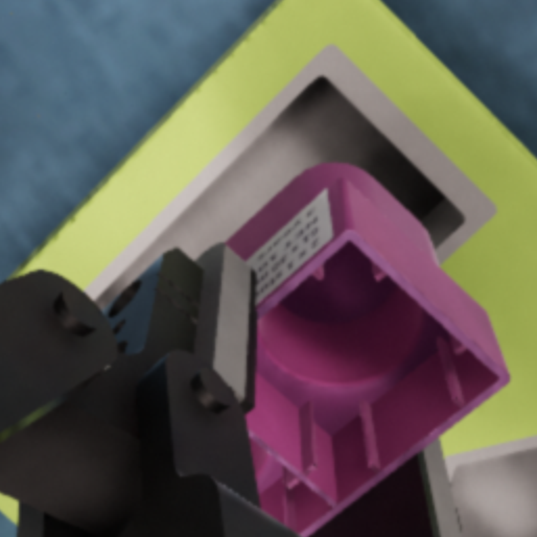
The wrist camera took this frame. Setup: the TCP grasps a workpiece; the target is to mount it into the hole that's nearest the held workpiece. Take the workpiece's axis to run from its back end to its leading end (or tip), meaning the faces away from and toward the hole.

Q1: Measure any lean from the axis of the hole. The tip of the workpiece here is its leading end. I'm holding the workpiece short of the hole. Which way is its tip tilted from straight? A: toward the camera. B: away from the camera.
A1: A

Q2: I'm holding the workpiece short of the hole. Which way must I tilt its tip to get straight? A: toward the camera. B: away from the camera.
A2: B
